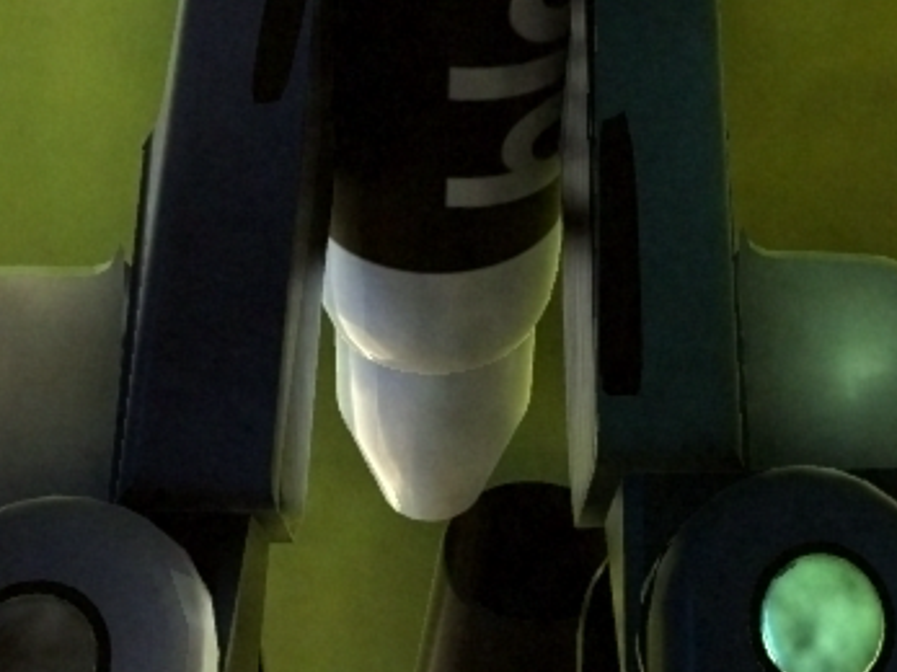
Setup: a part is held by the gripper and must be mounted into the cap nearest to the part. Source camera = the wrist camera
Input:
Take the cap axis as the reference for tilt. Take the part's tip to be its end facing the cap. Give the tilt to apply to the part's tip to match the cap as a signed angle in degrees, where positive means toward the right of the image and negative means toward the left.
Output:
-2°
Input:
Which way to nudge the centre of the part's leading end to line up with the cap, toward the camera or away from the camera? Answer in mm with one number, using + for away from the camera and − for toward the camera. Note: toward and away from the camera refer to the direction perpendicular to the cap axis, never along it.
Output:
-1.1
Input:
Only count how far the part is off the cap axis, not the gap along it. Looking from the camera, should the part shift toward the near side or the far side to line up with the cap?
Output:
Near side
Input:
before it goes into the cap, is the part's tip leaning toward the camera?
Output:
no
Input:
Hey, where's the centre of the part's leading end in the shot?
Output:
[432, 478]
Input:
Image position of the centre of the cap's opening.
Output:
[536, 550]
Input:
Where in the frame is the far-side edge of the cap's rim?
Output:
[540, 484]
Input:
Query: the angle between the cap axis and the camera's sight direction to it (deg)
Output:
46°
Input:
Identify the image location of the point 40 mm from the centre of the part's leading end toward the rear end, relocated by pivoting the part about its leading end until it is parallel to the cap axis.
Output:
[475, 9]
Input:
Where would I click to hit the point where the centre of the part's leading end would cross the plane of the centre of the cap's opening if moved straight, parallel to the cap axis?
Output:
[428, 529]
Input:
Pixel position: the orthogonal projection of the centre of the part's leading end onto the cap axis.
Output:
[543, 499]
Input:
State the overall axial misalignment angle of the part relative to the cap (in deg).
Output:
8°
